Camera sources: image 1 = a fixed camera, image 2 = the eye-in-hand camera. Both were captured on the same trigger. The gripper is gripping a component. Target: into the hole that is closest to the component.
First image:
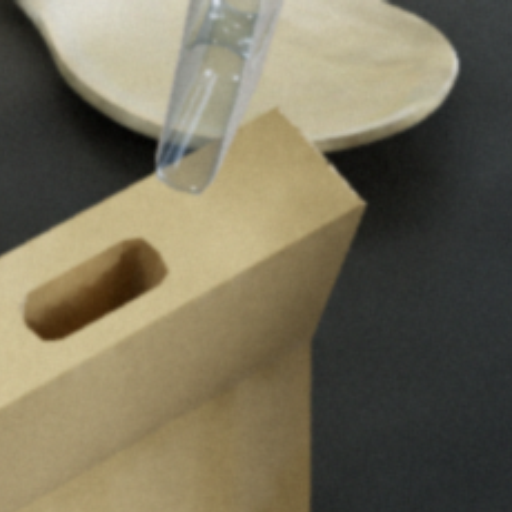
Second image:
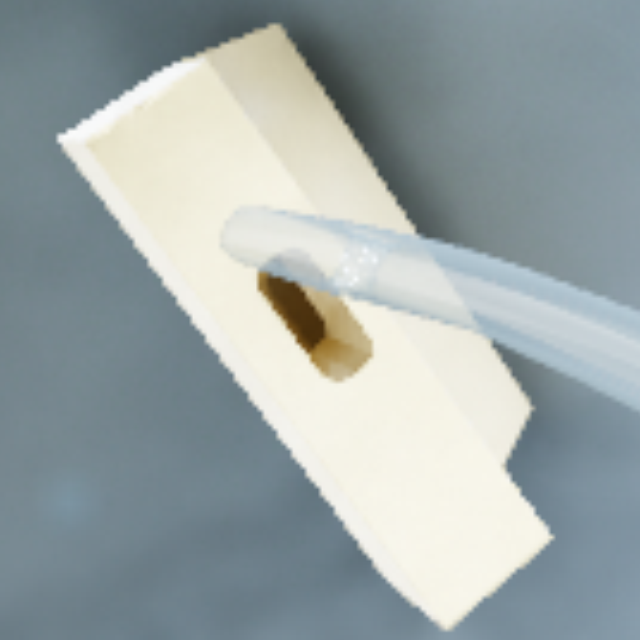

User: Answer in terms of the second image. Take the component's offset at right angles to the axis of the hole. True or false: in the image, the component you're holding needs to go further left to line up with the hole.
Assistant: False
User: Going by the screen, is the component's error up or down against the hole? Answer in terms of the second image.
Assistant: The error is up on the screen.
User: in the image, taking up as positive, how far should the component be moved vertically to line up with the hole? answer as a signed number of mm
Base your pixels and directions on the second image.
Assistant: -8.8 mm
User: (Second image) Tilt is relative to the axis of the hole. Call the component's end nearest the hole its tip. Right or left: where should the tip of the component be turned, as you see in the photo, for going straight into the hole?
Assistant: right
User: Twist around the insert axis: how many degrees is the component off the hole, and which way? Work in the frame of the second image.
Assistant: 33°, counterclockwise
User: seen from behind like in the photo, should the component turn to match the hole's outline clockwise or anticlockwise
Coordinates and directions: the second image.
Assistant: clockwise
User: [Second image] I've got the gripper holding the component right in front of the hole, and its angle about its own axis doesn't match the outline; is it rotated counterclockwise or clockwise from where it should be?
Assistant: It's rotated 33° counterclockwise from where it should be.
